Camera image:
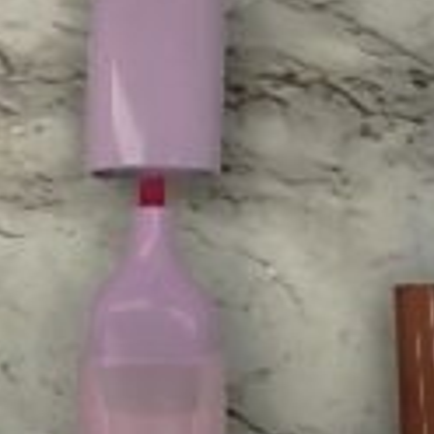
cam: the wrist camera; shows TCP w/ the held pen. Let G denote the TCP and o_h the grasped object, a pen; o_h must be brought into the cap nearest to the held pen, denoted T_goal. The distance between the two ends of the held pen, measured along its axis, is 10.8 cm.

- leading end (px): (152, 175)
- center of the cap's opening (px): (152, 173)
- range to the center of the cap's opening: 14.4 cm
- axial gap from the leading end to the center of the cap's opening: 2.5 mm
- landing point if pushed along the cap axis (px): (153, 160)
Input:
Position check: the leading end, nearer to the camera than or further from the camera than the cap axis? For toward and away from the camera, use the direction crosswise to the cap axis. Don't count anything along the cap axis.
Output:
nearer
